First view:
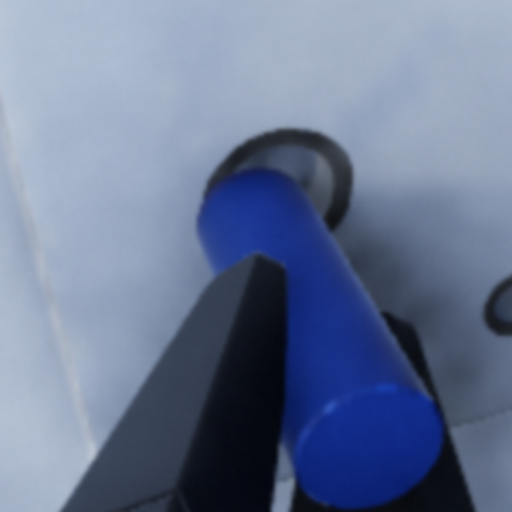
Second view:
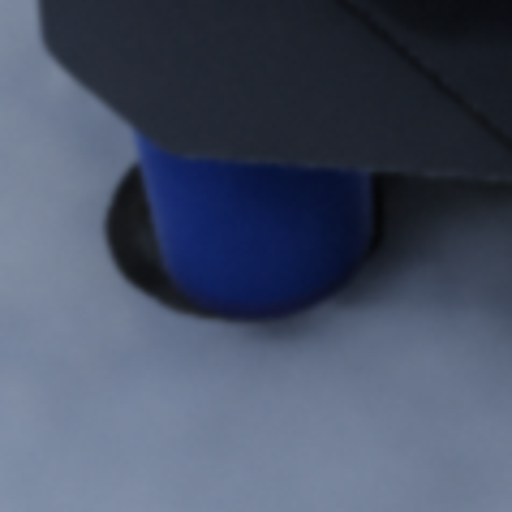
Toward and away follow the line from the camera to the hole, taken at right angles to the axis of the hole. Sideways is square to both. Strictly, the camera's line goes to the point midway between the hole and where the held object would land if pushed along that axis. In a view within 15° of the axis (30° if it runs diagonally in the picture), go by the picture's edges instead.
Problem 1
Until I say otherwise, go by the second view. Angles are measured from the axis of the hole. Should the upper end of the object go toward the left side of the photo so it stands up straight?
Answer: No
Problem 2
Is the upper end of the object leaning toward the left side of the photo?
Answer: Yes
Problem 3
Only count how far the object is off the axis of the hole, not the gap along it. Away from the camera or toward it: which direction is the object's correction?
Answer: Away from the camera.
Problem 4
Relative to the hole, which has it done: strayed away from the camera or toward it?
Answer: toward
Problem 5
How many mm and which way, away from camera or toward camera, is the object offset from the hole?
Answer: 4.0 mm toward the camera.
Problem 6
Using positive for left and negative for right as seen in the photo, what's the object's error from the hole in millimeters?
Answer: -1.6 mm
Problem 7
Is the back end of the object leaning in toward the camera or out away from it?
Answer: toward
